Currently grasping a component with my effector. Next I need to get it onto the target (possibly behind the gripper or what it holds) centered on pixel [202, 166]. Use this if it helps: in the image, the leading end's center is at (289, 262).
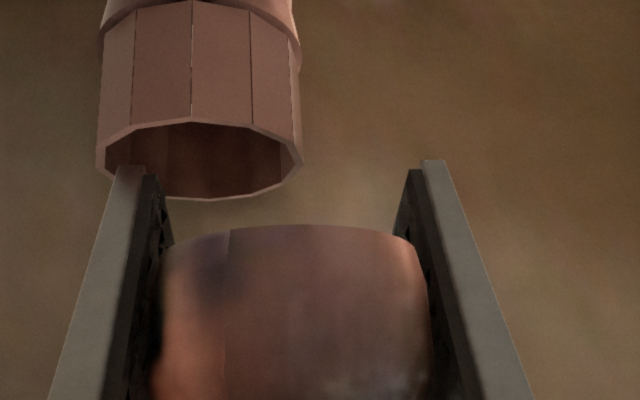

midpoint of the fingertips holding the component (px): (285, 211)
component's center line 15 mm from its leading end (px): (291, 364)
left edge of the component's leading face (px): (158, 264)
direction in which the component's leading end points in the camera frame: [-0.04, -0.94, 0.34]
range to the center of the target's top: 9.7 cm
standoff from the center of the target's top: 18.7 mm
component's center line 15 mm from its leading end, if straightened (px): (294, 364)
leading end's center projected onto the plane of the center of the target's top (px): (283, 151)
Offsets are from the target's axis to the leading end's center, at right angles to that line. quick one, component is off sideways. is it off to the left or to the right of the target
to the right
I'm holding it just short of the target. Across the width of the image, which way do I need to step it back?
To the left.
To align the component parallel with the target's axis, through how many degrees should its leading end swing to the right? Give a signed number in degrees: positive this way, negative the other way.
-1
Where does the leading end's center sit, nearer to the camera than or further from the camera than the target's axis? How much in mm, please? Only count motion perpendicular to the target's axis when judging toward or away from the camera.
nearer, 5.7 mm
